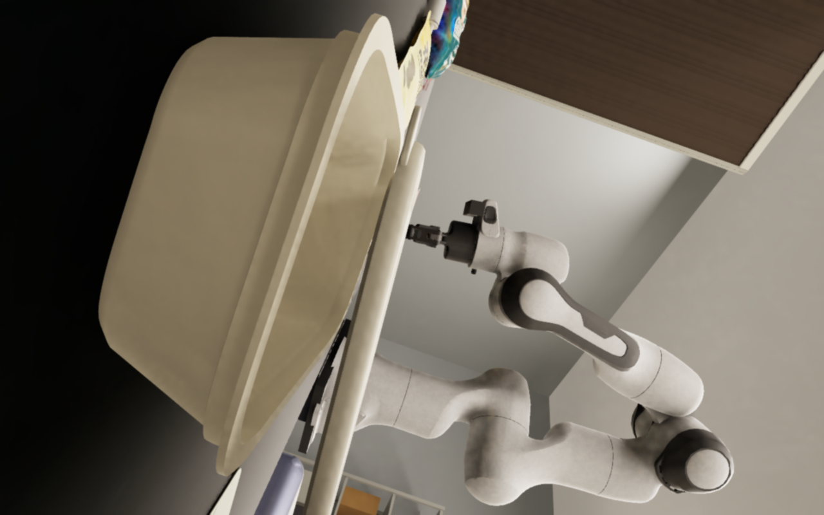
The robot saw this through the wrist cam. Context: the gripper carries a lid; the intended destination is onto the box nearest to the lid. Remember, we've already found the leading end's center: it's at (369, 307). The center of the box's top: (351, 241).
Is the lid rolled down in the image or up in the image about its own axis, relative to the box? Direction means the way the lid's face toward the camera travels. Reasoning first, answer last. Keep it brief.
Across its leading end, its midline runs from (333, 448) to (408, 157)
Matched to the box, that would run from (332, 450) to (408, 157)
So it's rolled about 2° down in the image
Final answer: Down
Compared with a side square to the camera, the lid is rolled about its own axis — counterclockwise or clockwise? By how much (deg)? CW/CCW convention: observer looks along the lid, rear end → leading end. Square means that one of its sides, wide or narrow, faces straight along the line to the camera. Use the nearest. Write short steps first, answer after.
Across its leading end, its midline runs from (333, 448) to (408, 157)
Square to the camera, that would run from (328, 462) to (408, 164)
So it's rolled about 13° counterclockwise
Final answer: Counterclockwise, 13°
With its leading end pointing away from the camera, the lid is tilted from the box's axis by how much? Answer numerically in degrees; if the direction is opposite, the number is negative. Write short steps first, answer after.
If it were straight, the lid would be seen about 88° from end-on
It's seen about 88° from end-on
Its rear end leans 88 - 88 = 0°
Final answer: 0
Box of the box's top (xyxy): [226, 16, 405, 475]
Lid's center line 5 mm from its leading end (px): (381, 310)
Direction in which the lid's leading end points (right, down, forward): [-0.97, -0.25, -0.02]
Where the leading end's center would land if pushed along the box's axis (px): (334, 295)
